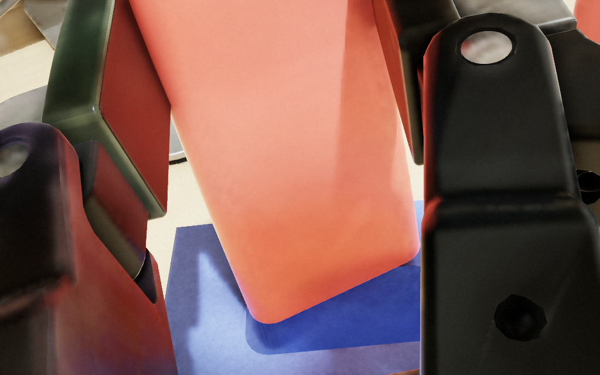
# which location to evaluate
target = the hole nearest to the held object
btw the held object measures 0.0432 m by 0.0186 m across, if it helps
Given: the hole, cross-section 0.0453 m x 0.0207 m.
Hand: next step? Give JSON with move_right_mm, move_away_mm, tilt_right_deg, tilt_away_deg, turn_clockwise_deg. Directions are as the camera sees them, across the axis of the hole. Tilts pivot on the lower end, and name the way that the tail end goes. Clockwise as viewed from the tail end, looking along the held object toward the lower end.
{"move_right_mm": 1.4, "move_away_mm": -10.5, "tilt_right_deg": 4, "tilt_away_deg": 1, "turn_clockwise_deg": 21}
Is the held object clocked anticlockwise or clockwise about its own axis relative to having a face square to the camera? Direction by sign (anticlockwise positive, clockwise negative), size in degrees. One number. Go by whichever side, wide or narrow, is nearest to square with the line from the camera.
11
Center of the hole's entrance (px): [342, 308]
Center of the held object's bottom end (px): [329, 264]
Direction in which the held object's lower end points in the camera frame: [0.21, 0.69, 0.70]
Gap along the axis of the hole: 4 mm
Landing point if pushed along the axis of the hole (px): [330, 273]
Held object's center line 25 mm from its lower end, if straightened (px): [316, 189]
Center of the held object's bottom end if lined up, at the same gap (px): [341, 299]
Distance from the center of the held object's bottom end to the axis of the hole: 11 mm
